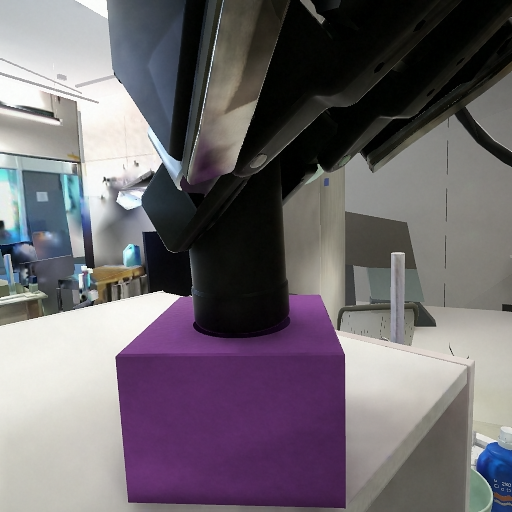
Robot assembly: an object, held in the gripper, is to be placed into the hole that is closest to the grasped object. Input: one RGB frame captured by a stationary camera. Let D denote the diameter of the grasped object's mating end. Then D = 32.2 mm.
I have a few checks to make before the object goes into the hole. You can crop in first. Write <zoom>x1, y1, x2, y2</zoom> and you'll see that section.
<zoom>150, 150, 330, 330</zoom>
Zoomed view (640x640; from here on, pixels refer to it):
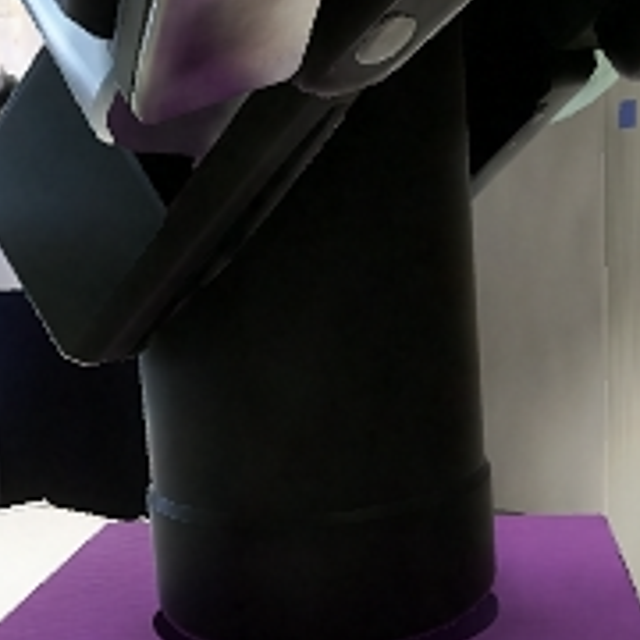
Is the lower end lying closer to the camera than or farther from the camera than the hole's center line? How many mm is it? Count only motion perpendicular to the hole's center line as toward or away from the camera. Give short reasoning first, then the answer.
Lower end at [329, 598], hole at [327, 608]
Gap along the axis ≈ 1.0 mm
Pushed straight in, it lands at [329, 609]
Its miss has a component of 0.6 px closer to the camera
Scale that way ≈ 3.2 px/mm
Offset = 0.6 / 3.2 = 0.2 mm
Answer: 0.2 mm closer
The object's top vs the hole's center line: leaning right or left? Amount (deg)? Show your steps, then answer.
Lower end at [329, 598]
30 mm back along its center line: [304, 283]
If it were straight, that would be at [316, 281]
The difference has a component of 11.8 px left
At about 10.99 px/mm, that's 11.8 / 10.99 = 1.1 mm
Its top leans asin(1.1 / 30) = 2° that way, so its lower end points right
Answer: 2° left
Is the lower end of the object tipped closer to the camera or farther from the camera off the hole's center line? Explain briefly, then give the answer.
If it were straight, the object would be seen about 73° from end-on
It's seen about 71° from end-on
Its top leans 73 - 71 = 2° closer to the camera, so its lower end points farther from the camera
Answer: Farther
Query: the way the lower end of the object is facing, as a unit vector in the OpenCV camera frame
[0.07, 0.98, 0.18]
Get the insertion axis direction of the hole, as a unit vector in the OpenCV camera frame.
[0.04, 0.99, 0.14]
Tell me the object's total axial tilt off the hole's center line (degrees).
3
